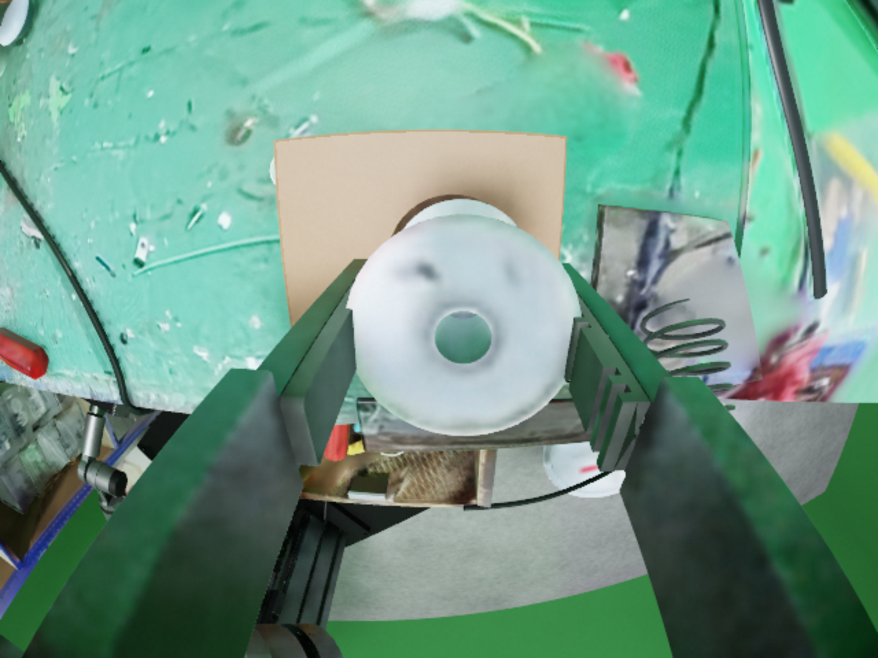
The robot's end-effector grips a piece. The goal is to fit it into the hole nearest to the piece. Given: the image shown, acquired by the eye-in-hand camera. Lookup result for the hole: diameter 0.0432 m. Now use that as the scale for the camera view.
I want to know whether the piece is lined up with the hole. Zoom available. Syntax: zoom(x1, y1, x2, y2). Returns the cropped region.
zoom(300, 180, 590, 470)
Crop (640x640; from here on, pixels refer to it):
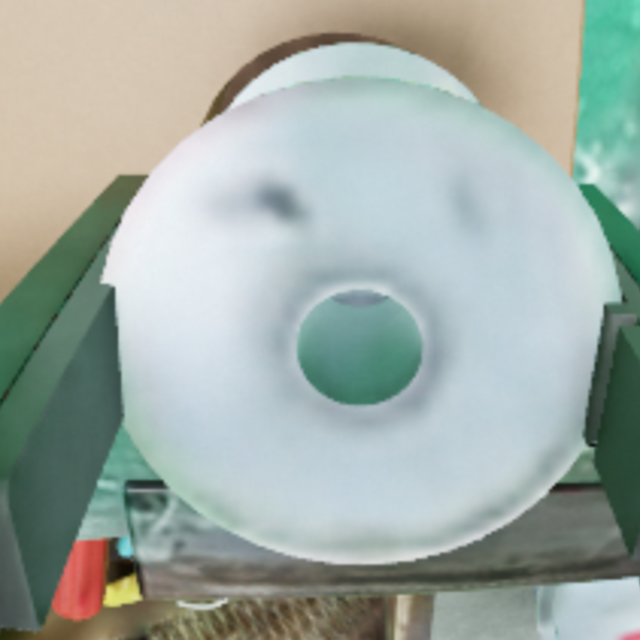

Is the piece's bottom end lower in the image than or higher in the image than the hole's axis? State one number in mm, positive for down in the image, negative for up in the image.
-0.2

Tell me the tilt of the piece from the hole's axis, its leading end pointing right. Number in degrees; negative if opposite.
1

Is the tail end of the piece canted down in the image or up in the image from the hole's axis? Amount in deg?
4 degrees up

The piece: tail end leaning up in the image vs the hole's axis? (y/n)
Yes
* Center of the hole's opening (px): (337, 176)
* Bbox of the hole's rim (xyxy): [193, 32, 481, 310]
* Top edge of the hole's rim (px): (339, 32)
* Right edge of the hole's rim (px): (481, 179)
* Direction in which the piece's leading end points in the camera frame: [0.04, -0.34, 0.94]

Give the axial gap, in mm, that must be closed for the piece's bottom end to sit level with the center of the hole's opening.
Hard to tell from nearly end-on: roughly 6 to 20 mm. A side view would settle it.
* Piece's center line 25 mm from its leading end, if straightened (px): (363, 255)
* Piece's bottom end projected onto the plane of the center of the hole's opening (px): (353, 175)
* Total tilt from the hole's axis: 4 degrees
